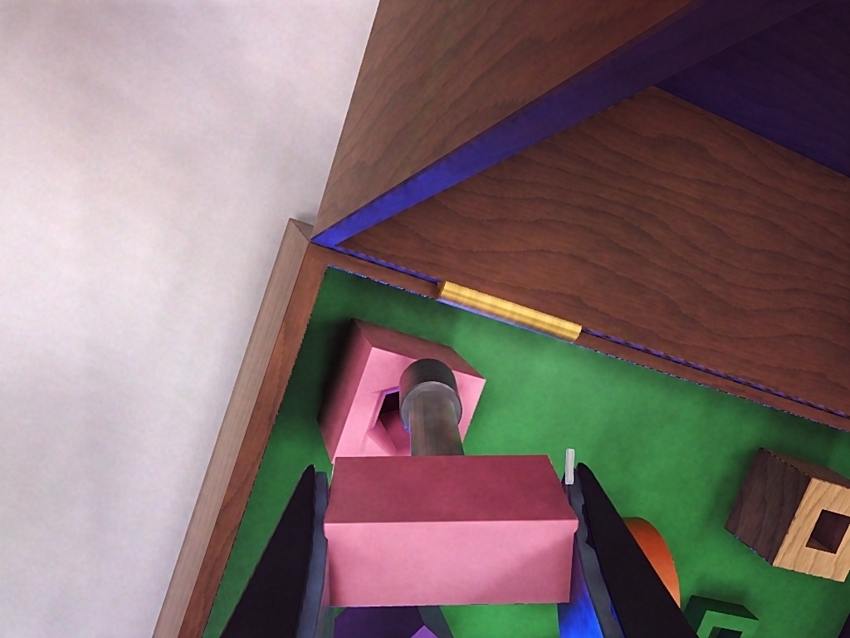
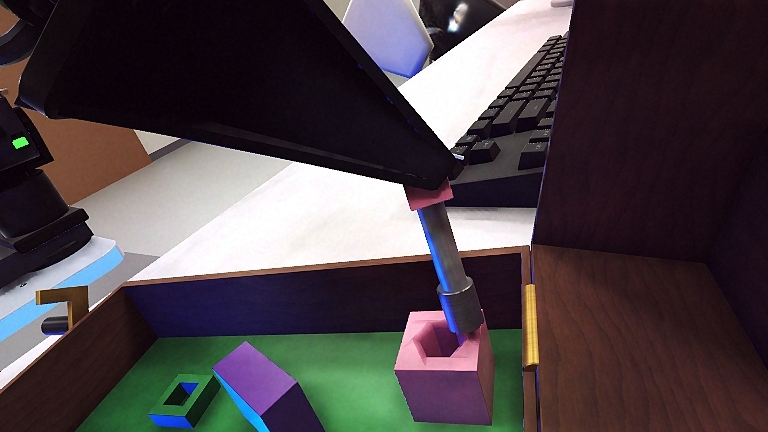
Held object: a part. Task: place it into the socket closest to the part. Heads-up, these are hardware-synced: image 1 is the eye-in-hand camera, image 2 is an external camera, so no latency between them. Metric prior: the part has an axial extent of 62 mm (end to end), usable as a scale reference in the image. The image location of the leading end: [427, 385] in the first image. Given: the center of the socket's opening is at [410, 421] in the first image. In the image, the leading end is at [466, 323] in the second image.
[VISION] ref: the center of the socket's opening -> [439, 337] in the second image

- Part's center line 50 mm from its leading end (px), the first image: [444, 513]
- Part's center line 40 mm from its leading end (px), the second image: [429, 205]
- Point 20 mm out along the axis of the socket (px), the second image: [424, 290]
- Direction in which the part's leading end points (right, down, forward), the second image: [0.31, 0.92, 0.25]
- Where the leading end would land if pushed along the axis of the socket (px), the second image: [469, 335]
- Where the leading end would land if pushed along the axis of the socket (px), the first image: [421, 377]
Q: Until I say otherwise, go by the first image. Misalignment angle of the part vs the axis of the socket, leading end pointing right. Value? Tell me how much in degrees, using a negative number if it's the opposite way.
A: 12.5
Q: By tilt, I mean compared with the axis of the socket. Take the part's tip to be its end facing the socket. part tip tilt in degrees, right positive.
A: 12.5
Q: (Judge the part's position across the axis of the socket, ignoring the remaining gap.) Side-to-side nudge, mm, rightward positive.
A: -2.5 mm
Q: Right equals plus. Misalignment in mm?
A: 2.5 mm
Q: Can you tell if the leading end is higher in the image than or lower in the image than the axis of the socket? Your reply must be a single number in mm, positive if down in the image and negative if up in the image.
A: -9.4
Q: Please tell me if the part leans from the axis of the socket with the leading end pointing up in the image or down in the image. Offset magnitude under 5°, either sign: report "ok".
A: ok
